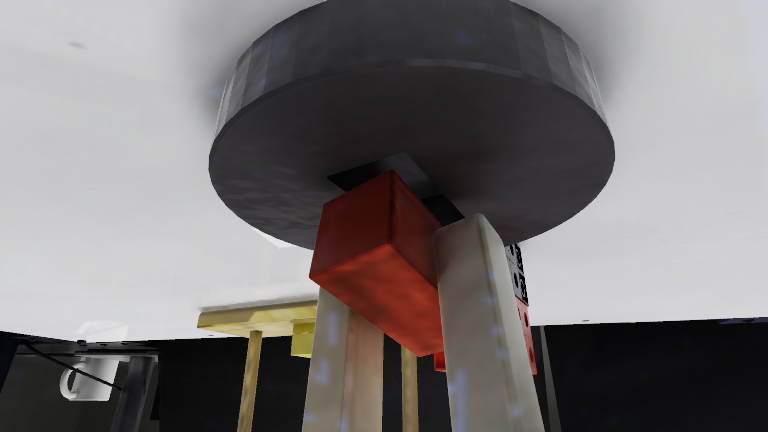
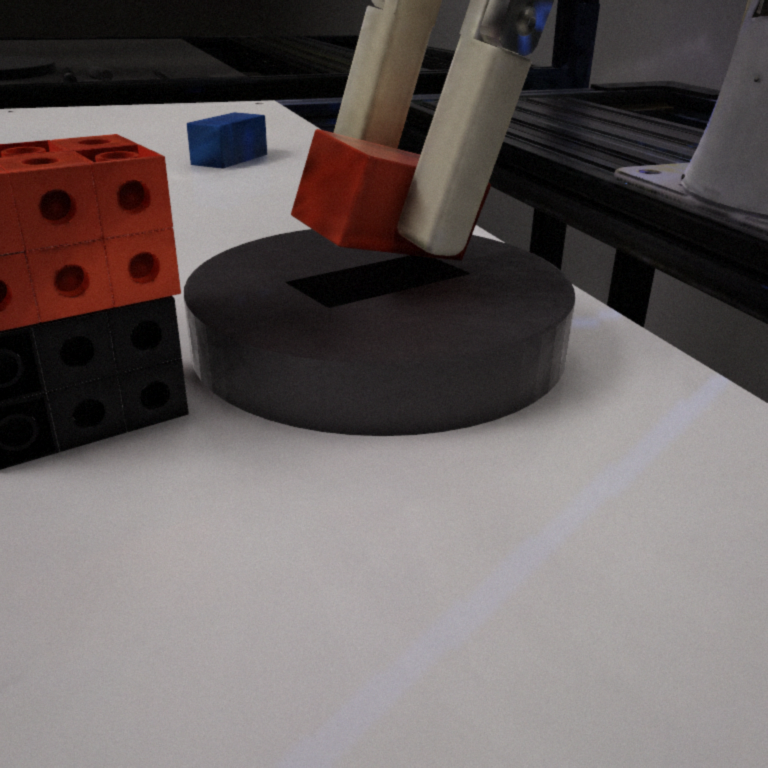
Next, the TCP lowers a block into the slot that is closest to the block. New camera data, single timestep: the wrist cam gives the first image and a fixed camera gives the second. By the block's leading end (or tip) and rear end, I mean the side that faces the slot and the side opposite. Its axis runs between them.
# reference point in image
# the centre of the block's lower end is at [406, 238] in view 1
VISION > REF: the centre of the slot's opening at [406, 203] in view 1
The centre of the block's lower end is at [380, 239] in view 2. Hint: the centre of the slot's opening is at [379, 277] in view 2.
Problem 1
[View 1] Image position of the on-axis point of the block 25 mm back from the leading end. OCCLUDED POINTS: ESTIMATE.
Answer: [406, 300]

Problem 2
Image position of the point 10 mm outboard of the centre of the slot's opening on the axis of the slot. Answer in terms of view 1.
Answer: [407, 228]

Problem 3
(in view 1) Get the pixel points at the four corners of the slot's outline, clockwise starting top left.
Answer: [324, 176], [404, 151], [471, 224], [408, 237]

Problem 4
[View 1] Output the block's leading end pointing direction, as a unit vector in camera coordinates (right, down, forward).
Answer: [0.04, -0.73, 0.68]

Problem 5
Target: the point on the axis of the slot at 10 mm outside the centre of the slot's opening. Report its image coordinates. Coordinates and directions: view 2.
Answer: [380, 250]

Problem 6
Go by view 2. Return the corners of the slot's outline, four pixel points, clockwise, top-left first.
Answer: [284, 282], [422, 252], [471, 273], [327, 308]

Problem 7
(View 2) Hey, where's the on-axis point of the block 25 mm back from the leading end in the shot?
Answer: [403, 169]

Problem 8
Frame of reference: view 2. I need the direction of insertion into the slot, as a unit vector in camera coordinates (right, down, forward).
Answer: [-0.01, 0.88, 0.47]

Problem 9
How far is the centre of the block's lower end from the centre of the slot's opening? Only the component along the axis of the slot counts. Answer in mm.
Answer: 14.1 mm

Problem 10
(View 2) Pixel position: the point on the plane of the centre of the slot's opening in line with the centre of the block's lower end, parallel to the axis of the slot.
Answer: [379, 277]

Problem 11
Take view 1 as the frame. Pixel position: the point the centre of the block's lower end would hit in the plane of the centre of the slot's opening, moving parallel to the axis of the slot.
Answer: [406, 203]

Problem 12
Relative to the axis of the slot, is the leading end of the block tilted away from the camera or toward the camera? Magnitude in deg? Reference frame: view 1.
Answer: Away, 18.5°

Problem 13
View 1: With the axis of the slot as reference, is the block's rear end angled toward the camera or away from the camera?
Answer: Toward

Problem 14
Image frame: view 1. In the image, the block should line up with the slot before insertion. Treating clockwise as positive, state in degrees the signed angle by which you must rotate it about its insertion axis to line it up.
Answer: +5.4°

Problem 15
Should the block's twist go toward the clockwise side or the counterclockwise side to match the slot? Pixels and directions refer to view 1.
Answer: clockwise

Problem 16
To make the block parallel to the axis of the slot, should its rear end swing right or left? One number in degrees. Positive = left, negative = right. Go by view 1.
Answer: -1.0

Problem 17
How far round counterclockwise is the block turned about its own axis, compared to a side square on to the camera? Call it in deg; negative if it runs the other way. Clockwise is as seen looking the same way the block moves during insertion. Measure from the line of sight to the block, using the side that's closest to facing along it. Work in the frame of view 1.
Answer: 32.2

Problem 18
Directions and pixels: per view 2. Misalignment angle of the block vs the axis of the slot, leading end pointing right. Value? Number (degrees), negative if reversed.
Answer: -18.1

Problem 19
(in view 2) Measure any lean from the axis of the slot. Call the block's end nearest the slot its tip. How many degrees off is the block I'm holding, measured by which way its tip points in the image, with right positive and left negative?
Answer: -18.1°
